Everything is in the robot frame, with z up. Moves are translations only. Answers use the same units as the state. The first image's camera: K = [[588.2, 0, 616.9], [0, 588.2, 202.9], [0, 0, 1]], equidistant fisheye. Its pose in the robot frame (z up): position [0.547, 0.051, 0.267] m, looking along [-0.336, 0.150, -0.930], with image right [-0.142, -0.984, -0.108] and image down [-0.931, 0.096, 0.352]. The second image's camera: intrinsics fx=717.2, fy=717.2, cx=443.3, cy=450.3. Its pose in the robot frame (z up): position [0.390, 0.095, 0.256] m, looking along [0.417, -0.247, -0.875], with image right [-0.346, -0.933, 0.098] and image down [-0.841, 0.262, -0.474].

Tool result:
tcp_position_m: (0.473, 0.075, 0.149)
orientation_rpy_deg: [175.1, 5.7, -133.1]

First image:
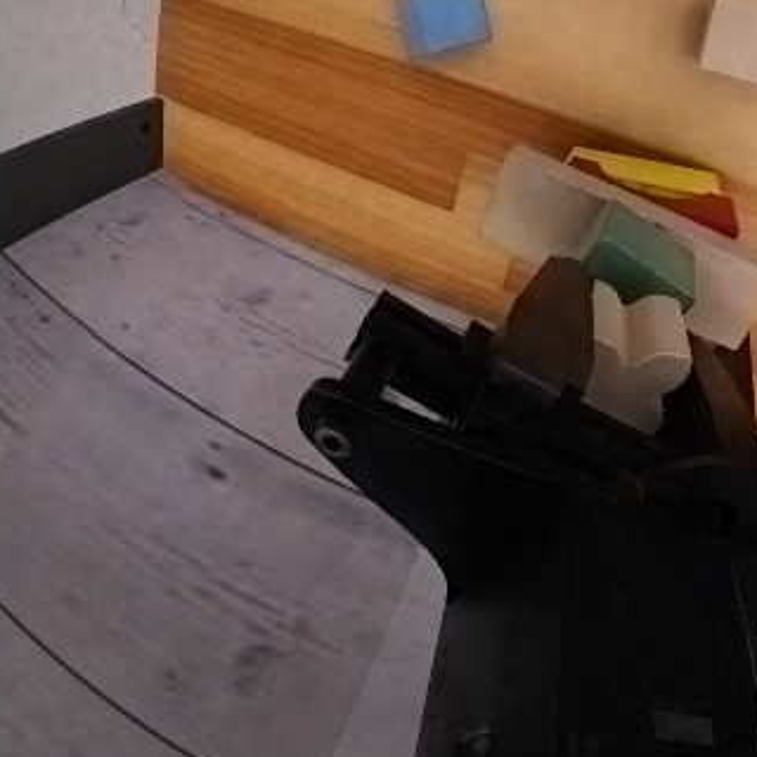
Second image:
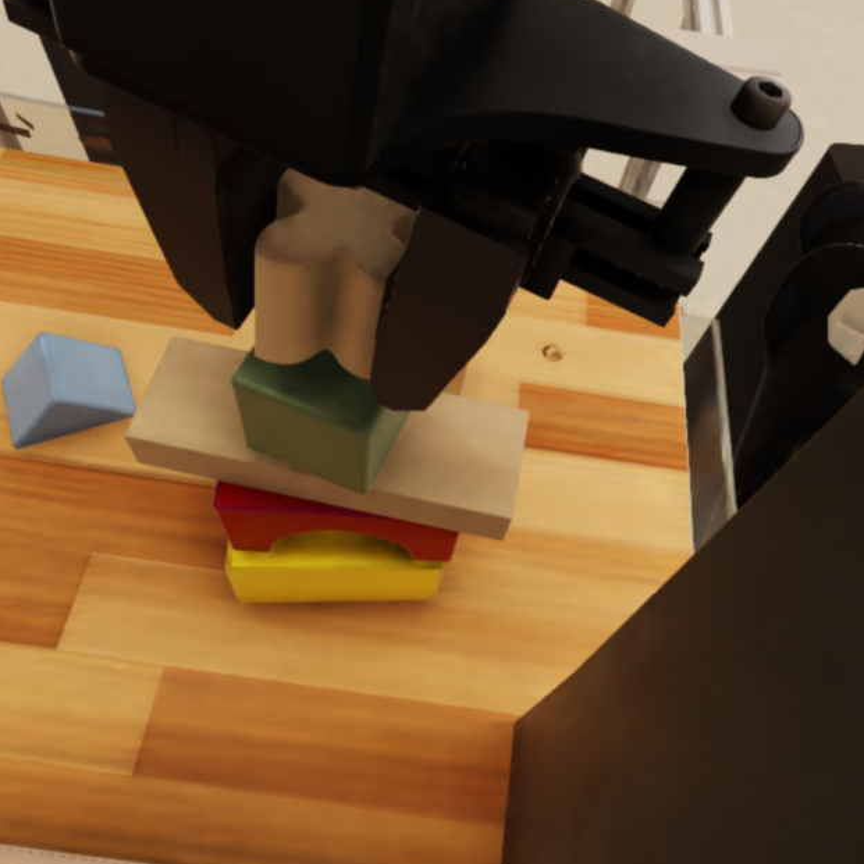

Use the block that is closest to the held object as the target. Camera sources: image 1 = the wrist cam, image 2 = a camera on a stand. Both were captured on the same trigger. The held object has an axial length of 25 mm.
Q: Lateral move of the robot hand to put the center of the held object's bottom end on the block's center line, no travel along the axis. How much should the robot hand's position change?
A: (0.000, 0.000, 0.000)
